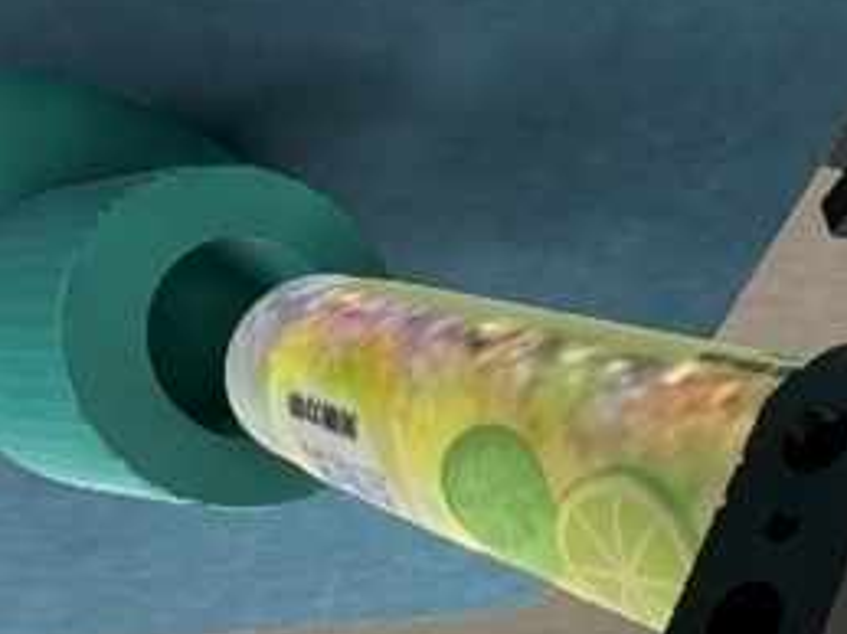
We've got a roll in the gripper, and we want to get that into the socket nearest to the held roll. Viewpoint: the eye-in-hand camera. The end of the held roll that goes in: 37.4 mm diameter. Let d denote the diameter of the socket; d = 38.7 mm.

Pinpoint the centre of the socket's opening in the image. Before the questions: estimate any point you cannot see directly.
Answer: x=255, y=339

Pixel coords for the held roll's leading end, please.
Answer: x=322, y=368

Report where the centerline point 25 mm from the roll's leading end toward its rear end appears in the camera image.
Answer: x=388, y=389

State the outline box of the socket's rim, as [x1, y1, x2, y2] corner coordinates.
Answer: [146, 236, 348, 440]

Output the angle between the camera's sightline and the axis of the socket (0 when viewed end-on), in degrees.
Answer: 28

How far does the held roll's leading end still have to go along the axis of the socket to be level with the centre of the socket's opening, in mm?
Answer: 13.0 mm

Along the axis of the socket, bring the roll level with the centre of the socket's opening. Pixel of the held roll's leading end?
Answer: x=284, y=367

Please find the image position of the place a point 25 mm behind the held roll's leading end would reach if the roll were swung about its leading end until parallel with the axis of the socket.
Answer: x=403, y=370

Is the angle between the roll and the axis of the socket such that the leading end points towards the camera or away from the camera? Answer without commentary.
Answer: away

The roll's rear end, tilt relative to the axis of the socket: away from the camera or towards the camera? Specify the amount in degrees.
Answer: 6° towards

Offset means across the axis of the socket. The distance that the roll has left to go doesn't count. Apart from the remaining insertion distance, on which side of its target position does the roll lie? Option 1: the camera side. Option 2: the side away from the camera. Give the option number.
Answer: 2

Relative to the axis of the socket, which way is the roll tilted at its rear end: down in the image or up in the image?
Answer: down

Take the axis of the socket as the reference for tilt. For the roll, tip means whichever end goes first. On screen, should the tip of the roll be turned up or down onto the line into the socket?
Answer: down
